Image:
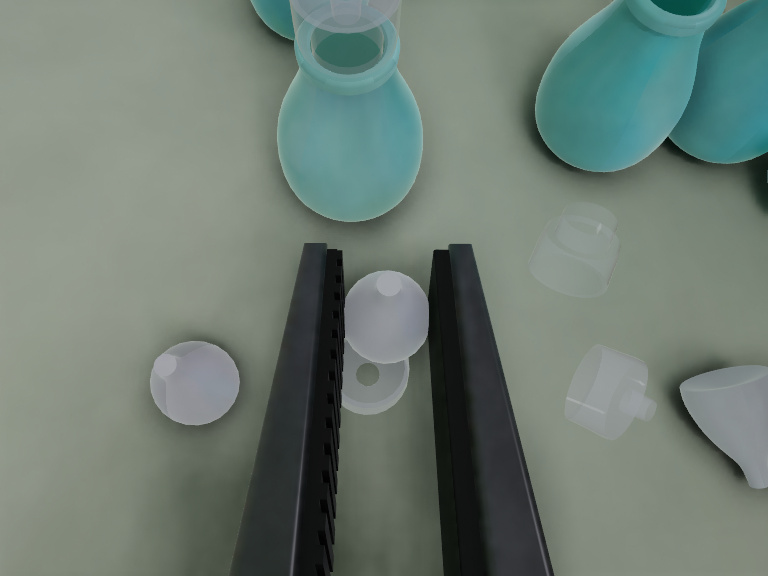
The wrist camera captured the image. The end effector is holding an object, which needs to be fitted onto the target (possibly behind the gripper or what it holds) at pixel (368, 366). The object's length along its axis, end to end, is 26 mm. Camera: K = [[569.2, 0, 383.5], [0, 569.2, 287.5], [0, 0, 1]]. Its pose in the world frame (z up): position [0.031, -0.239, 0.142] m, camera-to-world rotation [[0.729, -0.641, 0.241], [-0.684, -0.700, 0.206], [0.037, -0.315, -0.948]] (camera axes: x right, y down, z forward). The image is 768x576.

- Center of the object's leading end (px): (385, 321)
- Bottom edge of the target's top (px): (367, 408)
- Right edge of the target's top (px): (409, 366)
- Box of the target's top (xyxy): [326, 326, 409, 408]
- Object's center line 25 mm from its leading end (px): (389, 285)
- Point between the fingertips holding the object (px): (387, 288)
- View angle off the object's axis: 15°
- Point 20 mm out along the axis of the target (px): (369, 347)
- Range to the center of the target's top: 13.3 cm
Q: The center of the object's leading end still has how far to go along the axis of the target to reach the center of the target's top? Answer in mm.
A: Can't tell exactly when looking along the axis: probably 0 to 12 mm. A look from the side would settle it.
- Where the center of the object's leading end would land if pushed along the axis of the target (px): (384, 328)
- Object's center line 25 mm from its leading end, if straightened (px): (391, 285)
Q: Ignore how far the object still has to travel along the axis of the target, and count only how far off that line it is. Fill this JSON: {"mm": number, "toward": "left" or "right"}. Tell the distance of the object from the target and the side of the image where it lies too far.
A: {"mm": 3.8, "toward": "right"}
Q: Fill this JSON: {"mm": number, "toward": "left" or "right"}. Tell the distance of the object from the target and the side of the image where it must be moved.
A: {"mm": 3.8, "toward": "left"}
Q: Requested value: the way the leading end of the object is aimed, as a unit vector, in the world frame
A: [0.01, -0.01, -1.00]
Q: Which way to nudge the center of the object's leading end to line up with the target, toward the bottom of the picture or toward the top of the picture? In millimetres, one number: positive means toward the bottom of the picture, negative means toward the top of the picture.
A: 9.0
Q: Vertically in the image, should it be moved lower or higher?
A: Lower
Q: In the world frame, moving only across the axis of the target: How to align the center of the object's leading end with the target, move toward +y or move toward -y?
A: -y
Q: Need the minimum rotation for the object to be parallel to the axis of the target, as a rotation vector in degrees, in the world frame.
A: [1, 1, 0]
